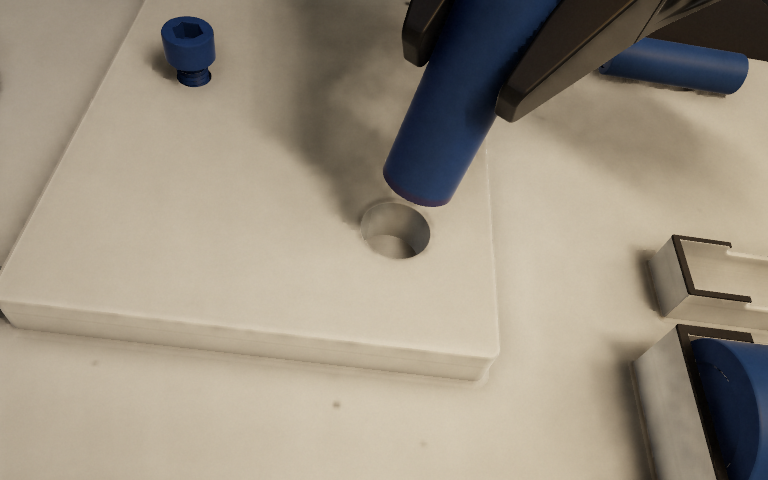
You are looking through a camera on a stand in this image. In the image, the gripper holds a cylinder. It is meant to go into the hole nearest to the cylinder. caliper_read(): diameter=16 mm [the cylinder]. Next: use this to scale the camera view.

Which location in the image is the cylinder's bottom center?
(417, 182)
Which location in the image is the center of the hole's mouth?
(395, 229)
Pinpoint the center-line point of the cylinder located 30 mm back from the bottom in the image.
(478, 57)
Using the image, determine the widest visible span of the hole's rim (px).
70 px
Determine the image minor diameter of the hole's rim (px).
55 px
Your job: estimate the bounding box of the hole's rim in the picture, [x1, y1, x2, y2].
[360, 202, 430, 258]
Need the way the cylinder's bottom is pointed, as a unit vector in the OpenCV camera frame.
[-0.33, 0.69, 0.64]
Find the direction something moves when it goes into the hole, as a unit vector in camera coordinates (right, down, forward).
[-0.15, 0.58, 0.80]
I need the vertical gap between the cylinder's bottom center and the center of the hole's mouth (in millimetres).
19.3 mm
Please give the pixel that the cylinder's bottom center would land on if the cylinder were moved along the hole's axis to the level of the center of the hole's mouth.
(401, 236)
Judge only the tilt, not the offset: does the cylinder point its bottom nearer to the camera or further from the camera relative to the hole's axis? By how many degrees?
nearer, 13°
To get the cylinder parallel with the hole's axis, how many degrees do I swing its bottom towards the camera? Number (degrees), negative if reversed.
-13
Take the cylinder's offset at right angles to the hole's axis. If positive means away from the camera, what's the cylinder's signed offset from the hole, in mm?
-1.5 mm
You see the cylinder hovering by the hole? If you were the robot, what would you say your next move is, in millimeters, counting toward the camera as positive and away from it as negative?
-1.5 mm
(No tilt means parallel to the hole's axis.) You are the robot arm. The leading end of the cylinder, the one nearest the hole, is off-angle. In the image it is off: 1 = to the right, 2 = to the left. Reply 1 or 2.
2
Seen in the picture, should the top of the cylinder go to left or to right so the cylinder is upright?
left
